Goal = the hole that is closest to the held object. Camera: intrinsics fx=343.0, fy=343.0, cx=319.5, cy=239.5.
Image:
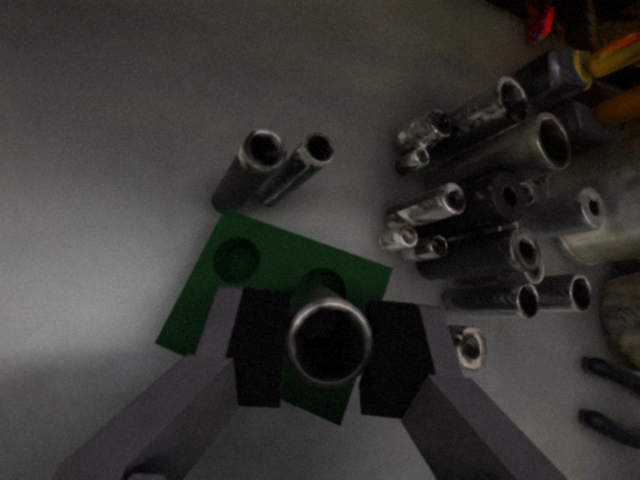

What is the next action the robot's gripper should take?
Swing the held object's rear end 7 degrees left and 15 degrees up in the image, pivoting on its leading end. Shift the held object 0.3 cm right and 0.6 cm up in the image. Then slide it straight in.
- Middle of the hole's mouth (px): [321, 292]
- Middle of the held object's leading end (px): [313, 306]
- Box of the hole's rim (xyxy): [296, 267, 346, 317]
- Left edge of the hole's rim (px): [296, 292]
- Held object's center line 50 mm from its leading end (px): [324, 331]
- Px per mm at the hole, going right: 2.6
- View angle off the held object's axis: 7 degrees
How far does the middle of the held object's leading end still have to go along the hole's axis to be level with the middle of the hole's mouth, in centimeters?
Can't tell exactly from nearly end-on: probably 0 to 0.9 cm. A look from the side would help.
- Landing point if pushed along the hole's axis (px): [313, 307]
